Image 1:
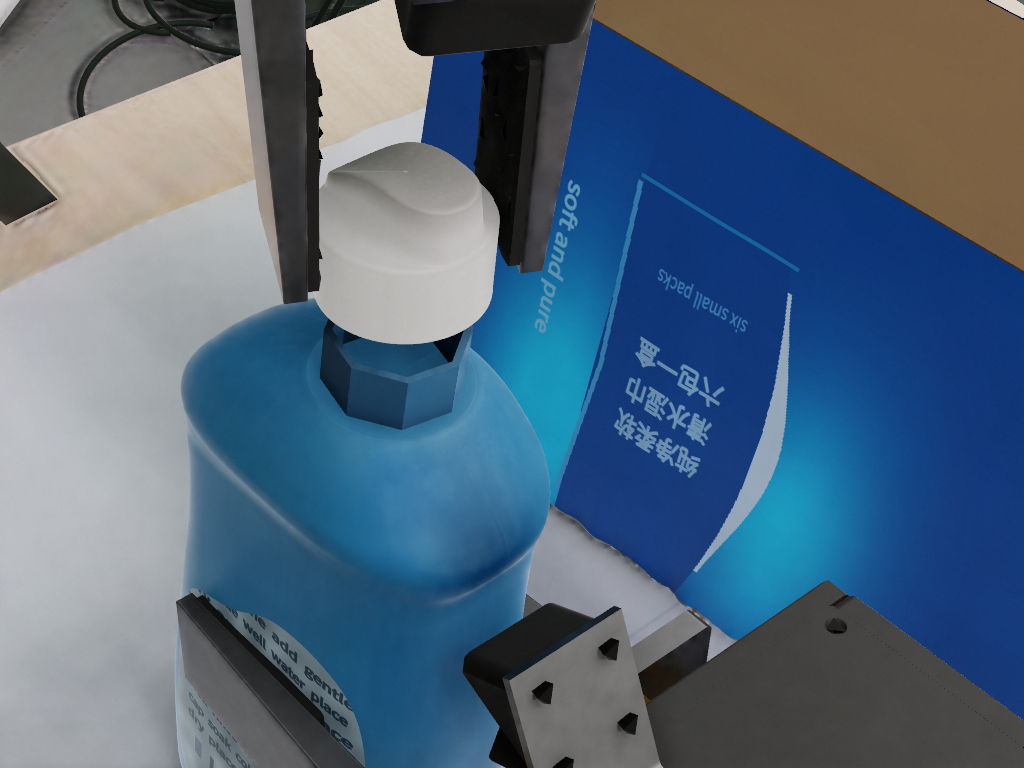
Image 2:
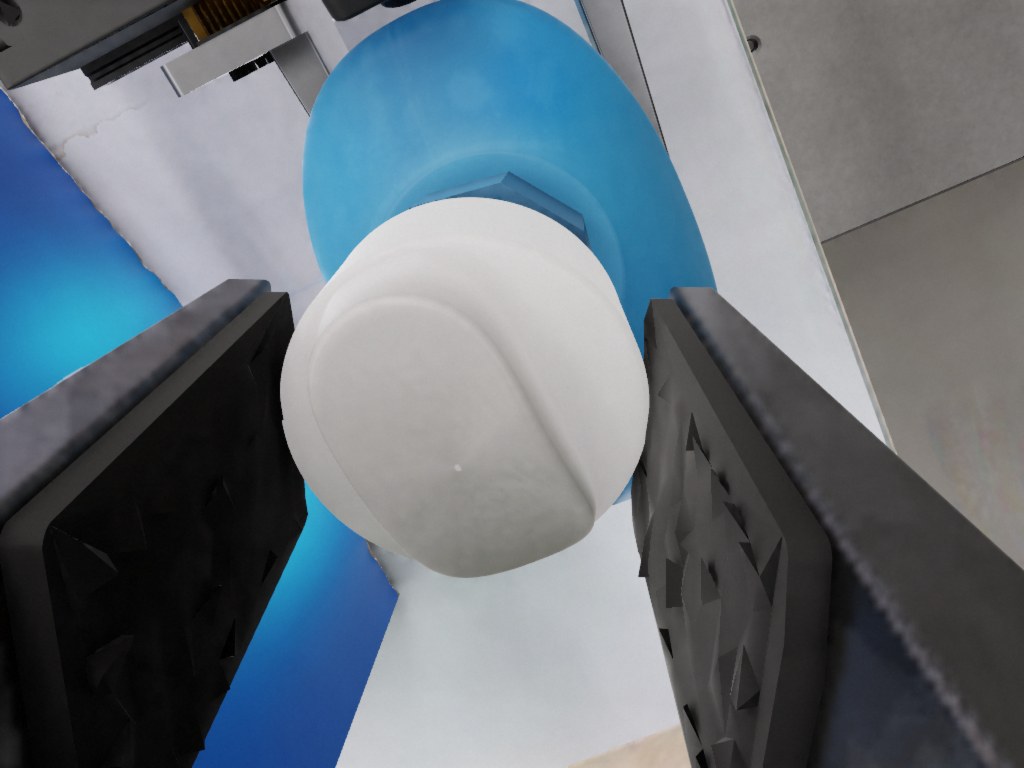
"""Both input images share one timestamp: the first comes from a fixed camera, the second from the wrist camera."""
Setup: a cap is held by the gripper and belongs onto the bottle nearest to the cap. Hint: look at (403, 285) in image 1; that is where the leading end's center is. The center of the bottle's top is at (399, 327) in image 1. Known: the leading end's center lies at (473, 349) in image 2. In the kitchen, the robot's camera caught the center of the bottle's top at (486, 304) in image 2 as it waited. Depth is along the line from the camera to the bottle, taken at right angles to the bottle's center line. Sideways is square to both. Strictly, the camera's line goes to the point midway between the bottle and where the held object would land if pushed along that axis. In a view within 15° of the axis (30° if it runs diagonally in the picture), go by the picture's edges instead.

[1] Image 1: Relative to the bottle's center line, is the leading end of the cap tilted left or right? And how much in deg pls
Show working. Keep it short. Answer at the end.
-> Leading end at (403, 285)
20 mm back along its center line: (405, 192)
If it were straight, that would be at (414, 198)
The difference has a component of 9.6 px left
At about 5.99 px/mm, that's 9.6 / 5.99 = 1.6 mm
Its rear end leans asin(1.6 / 20) = 5° that way, so its leading end points right
Answer: Right, 5°
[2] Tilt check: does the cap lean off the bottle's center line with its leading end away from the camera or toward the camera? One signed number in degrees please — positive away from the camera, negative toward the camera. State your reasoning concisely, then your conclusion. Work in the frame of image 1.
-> If it were straight, the cap would be seen about 47° from end-on
It's seen about 51° from end-on
Its rear end leans 51 - 47 = 4° away from the camera, so its leading end points toward the camera
Answer: -4
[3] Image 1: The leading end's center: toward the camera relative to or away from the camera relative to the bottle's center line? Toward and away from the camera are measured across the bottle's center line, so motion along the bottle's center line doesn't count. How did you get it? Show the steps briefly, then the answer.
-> Image 1: leading end at (403, 285), bottle at (399, 327)
Image 2: leading end at (473, 349), bottle at (486, 304)
Let g be the gap along the axis, d the offset away from image 1's camera, and s the offset to the right in image 1
s ≈ -0.3 mm
In image 1 it looks 7.5 mm out along the axis: 0.71 g + 0.7 d = 7.5
In image 2 it looks 4.7 mm out along the axis: 0.26 g + 0.96 d + 0.04 s = 4.7
Solving: g = 7.8 mm, d = 2.8 mm
Answer: Away
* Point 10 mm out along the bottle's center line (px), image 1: (404, 287)
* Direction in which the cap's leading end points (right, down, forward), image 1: [-0.06, 0.74, 0.67]
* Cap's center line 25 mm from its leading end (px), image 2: (456, 471)
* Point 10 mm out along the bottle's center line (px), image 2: (477, 329)
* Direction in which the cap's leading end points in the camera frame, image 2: [0.01, -0.42, 0.91]
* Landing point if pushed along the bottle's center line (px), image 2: (481, 328)
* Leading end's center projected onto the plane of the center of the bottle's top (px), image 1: (399, 316)
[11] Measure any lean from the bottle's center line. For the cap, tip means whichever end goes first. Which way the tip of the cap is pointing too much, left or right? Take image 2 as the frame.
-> It points too much to the left.
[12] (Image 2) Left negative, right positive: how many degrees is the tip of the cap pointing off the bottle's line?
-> -5°
